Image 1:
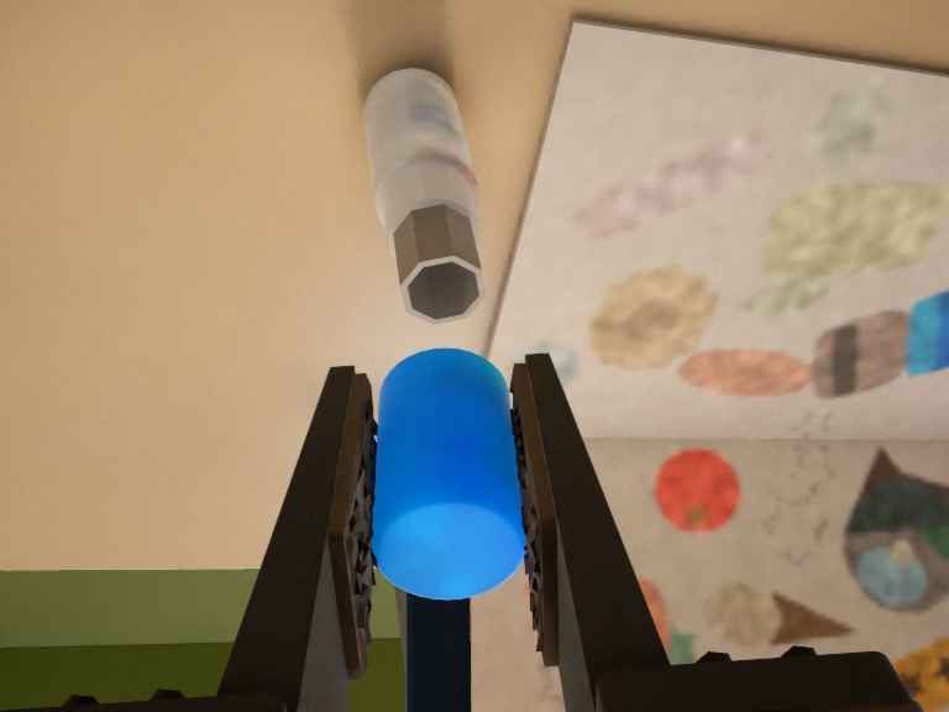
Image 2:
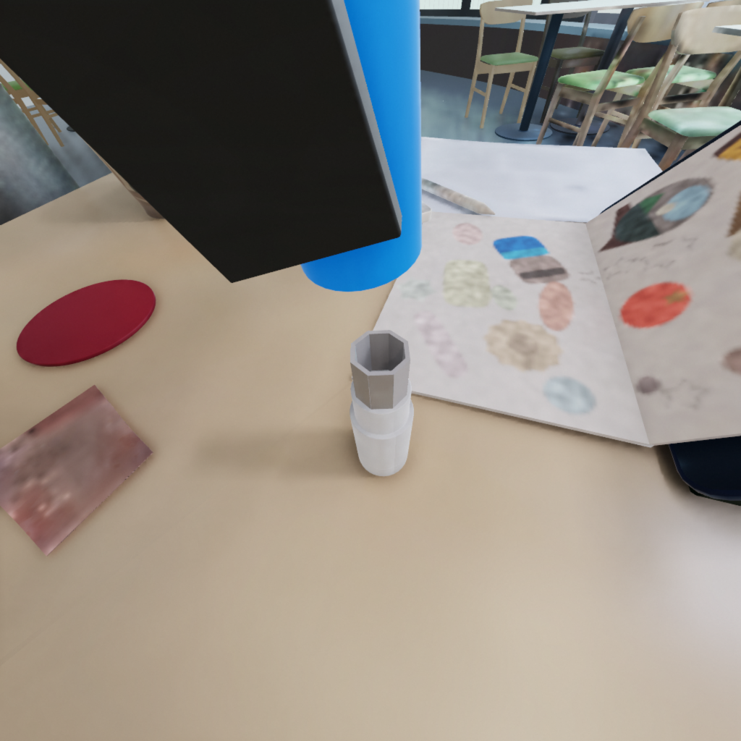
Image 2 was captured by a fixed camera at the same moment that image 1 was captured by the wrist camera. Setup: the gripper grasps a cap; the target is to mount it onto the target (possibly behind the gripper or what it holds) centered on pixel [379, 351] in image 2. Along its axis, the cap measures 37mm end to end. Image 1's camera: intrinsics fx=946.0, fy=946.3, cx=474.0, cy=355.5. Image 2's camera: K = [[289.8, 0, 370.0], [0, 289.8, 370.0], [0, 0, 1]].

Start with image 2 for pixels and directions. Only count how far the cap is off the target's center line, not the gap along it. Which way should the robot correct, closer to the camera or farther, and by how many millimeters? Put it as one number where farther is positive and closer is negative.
+3.3 mm
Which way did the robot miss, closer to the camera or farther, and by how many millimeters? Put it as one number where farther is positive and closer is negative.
-3.3 mm
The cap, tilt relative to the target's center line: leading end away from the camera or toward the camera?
away
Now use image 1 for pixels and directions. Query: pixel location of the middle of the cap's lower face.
(444, 399)
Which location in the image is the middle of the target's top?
(443, 291)
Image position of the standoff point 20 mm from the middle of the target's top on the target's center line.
(455, 354)
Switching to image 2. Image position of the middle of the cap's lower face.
(360, 249)
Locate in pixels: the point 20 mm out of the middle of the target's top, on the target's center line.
(378, 298)
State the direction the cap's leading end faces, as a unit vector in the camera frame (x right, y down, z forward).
[0.16, 0.53, 0.83]
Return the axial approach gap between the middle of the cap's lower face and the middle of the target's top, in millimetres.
34.9 mm
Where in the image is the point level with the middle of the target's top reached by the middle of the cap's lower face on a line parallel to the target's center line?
(369, 360)
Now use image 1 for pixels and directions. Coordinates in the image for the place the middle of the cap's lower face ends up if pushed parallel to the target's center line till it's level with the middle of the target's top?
(425, 282)
